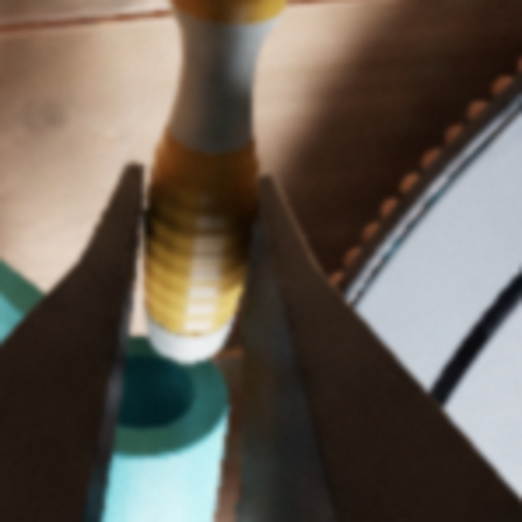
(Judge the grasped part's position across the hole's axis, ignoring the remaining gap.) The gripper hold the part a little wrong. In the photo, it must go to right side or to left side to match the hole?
Left side
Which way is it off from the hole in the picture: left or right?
Right
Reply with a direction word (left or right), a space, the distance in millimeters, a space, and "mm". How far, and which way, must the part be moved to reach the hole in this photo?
left 6.7 mm
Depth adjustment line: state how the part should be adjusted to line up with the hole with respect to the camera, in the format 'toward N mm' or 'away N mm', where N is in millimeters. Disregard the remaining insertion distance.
toward 4.1 mm
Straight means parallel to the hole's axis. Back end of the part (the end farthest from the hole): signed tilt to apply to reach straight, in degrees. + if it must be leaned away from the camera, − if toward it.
10.2°
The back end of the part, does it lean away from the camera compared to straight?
No
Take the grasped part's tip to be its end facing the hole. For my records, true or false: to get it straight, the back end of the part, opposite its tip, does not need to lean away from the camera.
False
